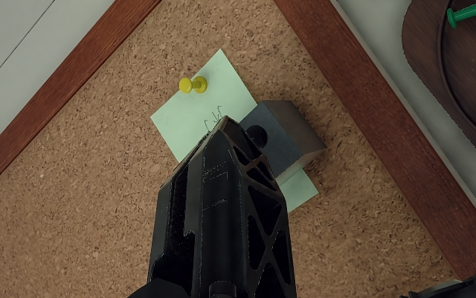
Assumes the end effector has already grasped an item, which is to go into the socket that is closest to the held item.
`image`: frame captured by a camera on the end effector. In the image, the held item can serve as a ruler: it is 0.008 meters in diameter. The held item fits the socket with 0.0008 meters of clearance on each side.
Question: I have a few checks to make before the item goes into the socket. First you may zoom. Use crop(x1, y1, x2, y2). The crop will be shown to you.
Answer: crop(210, 110, 310, 210)
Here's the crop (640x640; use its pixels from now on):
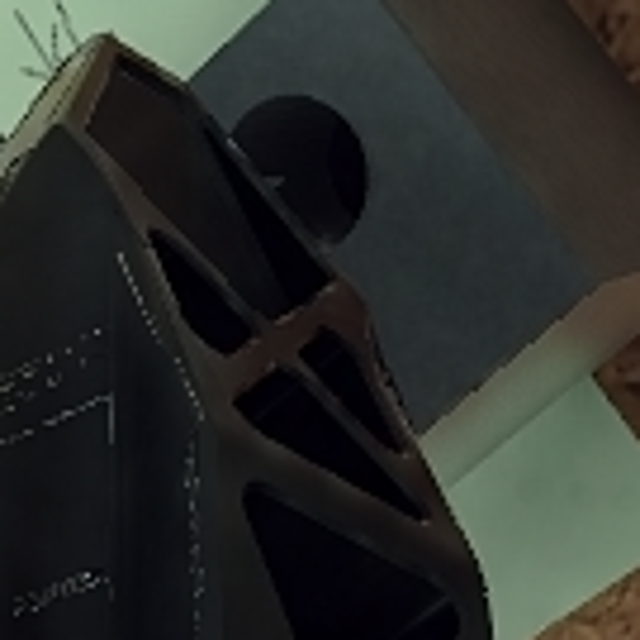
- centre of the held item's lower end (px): (283, 179)
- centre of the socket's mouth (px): (293, 177)
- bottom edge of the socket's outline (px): (306, 259)
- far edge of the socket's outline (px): (221, 188)
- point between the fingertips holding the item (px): (64, 129)
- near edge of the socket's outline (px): (367, 165)
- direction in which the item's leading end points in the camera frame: [0.57, -0.15, 0.81]
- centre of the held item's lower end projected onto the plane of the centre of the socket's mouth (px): (291, 178)
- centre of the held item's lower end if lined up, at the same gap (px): (286, 178)
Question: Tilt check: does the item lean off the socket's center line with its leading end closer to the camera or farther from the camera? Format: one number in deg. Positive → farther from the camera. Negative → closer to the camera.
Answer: -6
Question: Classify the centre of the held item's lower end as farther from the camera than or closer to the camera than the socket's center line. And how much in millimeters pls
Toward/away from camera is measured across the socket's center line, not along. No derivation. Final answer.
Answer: farther, 0.2 mm
